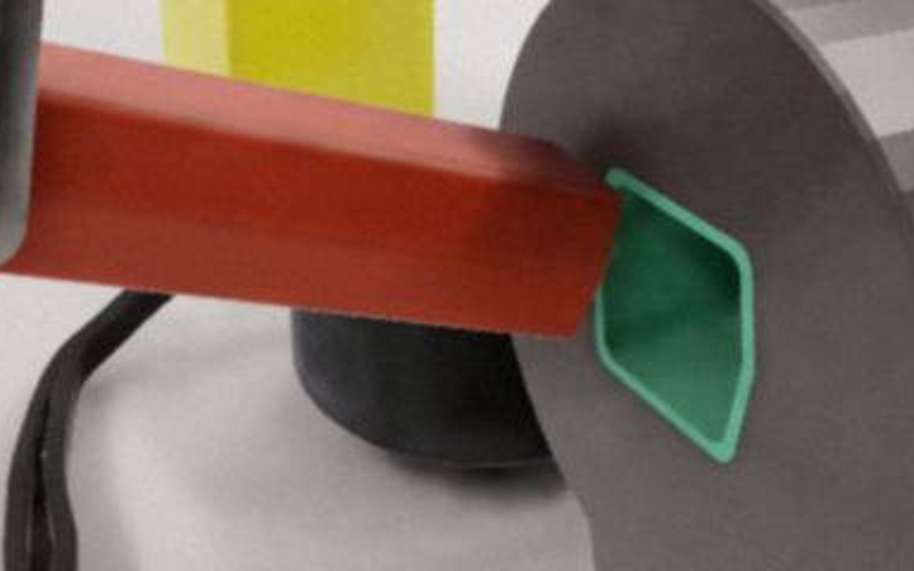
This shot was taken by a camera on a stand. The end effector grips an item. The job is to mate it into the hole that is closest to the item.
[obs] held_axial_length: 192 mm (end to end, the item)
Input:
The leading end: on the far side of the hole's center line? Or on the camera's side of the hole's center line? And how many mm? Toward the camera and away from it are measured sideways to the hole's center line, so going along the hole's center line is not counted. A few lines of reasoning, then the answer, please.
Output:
Leading end at (560, 237), hole at (666, 310)
Gap along the axis ≈ 4.9 mm
Pushed straight in, it lands at (598, 228)
Its miss has a component of 44.6 px away from the camera
Scale that way ≈ 5.03 px/mm
Offset = 44.6 / 5.03 = 8.9 mm
Final answer: far side, 8.9 mm
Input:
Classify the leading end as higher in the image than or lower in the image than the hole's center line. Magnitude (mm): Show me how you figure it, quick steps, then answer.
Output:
Leading end at (560, 237), hole at (666, 310)
Gap along the axis ≈ 4.9 mm
Pushed straight in, it lands at (598, 228)
Its miss has a component of 95.9 px up in the image
Scale that way ≈ 9.53 px/mm
Offset = 95.9 / 9.53 = 10.1 mm
Final answer: higher, 10.1 mm
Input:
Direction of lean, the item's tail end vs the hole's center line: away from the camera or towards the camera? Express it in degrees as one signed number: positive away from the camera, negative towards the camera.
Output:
-7
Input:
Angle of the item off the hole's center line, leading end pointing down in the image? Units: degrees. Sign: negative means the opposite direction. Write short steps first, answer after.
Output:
Leading end at (560, 237)
50 mm back along its center line: (99, 164)
If it were straight, that would be at (94, 345)
The difference has a component of 170.5 px up in the image
At about 10.99 px/mm, that's 170.5 / 10.99 = 15.5 mm
Its tail end leans asin(15.5 / 50) = 18° that way, so its leading end points down in the image
Final answer: +18
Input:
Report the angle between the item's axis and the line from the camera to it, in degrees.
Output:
57 degrees
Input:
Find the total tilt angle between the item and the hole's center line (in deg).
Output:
19 degrees
